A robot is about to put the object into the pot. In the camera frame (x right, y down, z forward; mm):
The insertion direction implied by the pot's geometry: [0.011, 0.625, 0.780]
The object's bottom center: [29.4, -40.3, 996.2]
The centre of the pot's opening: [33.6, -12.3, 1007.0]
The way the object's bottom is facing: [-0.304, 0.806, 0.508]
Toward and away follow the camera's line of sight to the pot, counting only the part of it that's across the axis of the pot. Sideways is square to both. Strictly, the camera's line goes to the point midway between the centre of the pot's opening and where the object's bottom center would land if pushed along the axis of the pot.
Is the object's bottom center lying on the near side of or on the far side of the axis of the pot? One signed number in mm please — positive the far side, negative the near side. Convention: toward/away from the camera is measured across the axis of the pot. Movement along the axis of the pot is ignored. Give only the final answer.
15
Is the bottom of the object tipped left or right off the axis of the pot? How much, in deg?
Left, 18°
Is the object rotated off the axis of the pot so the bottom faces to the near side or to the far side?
Near side
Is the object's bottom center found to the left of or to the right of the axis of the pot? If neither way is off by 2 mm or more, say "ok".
Left
